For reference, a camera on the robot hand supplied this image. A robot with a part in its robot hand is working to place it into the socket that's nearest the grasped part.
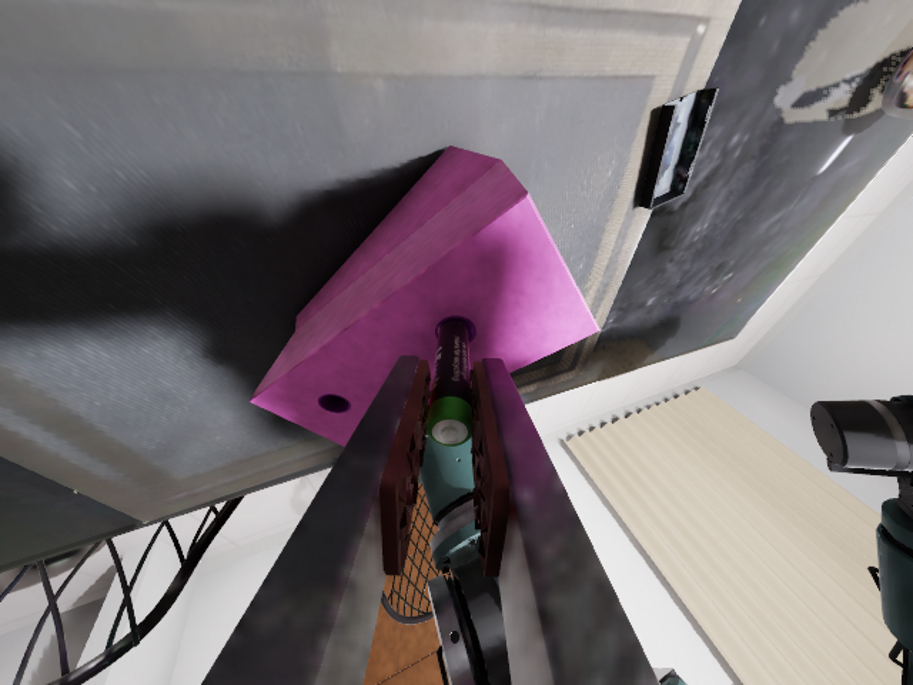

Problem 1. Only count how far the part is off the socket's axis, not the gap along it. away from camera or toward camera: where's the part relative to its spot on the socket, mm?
toward camera, 1.7 mm
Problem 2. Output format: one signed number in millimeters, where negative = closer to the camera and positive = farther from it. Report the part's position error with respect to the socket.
-1.7
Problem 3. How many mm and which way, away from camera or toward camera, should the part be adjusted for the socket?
1.7 mm away from the camera.
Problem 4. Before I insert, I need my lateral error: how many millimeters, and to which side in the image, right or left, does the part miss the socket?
0.9 mm, left
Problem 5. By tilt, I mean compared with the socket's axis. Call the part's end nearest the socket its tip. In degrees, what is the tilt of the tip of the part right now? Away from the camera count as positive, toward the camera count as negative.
+11°
